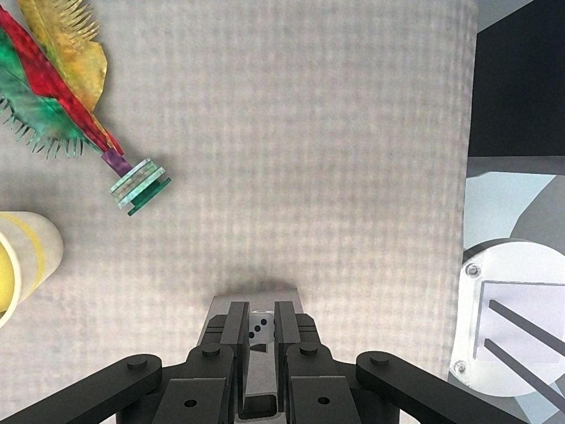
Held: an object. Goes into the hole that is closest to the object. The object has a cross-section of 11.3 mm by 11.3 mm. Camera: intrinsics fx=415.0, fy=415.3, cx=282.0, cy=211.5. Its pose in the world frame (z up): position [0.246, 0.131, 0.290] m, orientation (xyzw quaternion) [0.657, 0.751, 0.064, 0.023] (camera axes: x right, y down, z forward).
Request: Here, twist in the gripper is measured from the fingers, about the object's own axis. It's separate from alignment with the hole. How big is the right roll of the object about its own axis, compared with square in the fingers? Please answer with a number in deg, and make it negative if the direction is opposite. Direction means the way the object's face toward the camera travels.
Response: -14
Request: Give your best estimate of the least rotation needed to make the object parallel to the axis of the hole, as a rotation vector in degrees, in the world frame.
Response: [-4, 16, 5]
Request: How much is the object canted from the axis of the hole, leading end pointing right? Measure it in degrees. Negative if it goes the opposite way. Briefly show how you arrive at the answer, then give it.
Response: Leading end at (261, 342)
10 mm back along its center line: (261, 315)
If it were straight, that would be at (258, 316)
The difference has a component of 2.9 px right
At about 2.65 px/mm, that's 2.9 / 2.65 = 1.1 mm
Its back end leans asin(1.1 / 10) = 6° that way, so its leading end points left
=> -6
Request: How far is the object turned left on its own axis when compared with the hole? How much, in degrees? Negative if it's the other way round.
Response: 13
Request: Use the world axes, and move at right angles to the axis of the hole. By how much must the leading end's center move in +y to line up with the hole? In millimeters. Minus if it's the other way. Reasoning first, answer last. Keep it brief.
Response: Move right ≈ -3.8 mm, along [-0.22, 0.97, -0.06]
Move away from the camera ≈ 0.3 mm, along [0.01, -0.06, -1.00]
y: -3.8 × 0.97 + 0.3 × -0.06 = -3.7 mm
=> -3.7
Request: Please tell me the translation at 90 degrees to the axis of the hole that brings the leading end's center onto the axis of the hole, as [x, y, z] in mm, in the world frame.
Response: [0.9, -3.7, -0.1]
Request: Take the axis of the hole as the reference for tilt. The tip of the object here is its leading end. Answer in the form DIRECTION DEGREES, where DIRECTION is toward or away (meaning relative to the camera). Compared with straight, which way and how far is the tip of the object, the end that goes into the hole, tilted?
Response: toward 16
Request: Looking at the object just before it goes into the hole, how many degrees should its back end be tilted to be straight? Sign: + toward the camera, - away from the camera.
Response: +16°
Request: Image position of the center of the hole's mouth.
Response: (257, 406)
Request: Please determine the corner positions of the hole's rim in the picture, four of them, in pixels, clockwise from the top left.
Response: (239, 397), (276, 393), (277, 415), (237, 420)
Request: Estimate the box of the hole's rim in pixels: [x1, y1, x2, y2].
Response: [237, 393, 277, 420]
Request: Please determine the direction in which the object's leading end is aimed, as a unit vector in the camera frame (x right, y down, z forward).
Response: [0.01, 0.99, -0.16]
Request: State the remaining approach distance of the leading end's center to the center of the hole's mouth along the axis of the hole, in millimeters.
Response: 25.7 mm
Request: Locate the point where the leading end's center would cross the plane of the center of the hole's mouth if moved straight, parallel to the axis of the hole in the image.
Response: (267, 405)
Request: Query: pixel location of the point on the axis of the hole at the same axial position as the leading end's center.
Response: (251, 343)
